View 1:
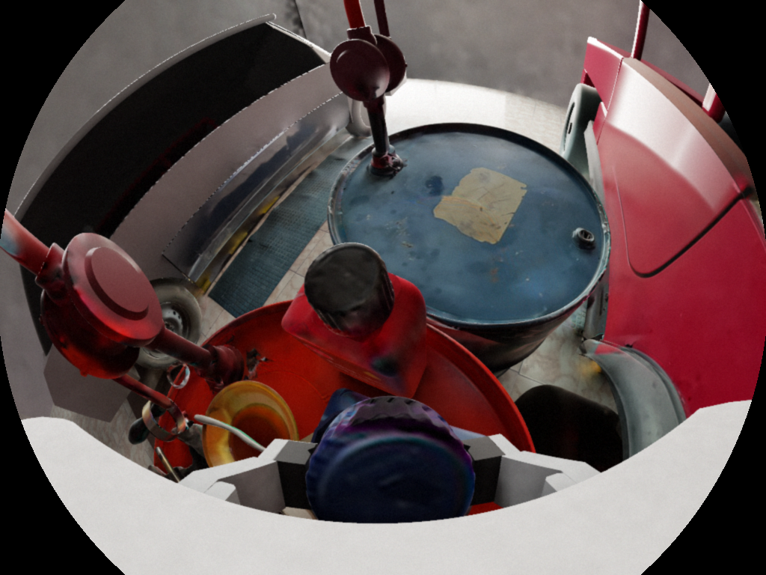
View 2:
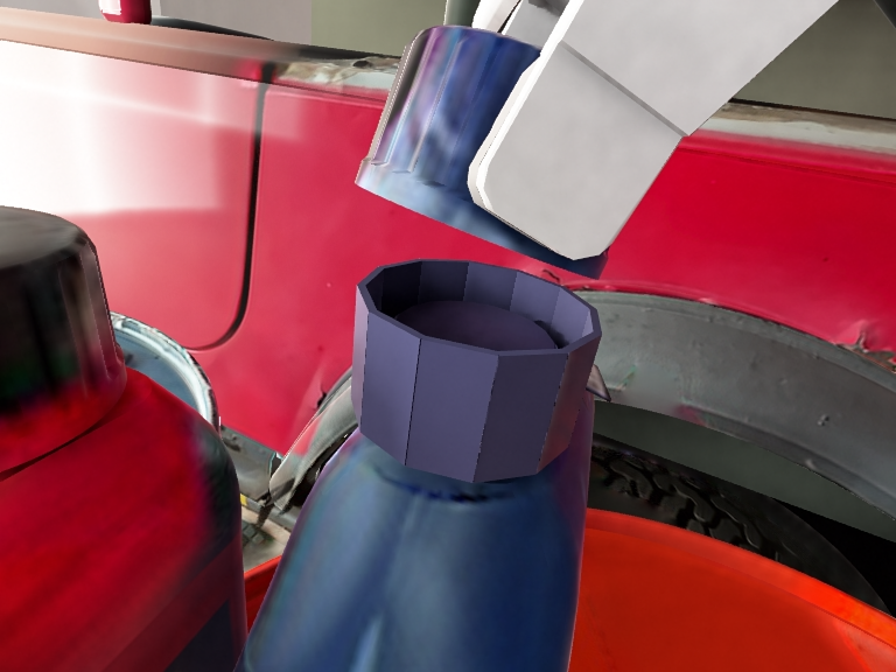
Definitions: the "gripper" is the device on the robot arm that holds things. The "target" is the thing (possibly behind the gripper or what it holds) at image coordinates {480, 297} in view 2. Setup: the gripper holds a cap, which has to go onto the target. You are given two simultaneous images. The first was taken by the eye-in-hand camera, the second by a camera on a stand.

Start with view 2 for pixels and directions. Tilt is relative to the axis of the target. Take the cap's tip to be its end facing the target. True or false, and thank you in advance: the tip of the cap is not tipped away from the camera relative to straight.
True
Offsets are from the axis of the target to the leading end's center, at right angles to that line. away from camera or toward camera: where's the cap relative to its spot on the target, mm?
away from camera, 12.6 mm
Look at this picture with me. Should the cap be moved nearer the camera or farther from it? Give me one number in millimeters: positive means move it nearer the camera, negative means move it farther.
+12.6 mm
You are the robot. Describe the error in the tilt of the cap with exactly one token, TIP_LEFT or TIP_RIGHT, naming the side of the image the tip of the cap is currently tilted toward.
TIP_LEFT
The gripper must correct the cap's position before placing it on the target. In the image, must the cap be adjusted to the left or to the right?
To the right
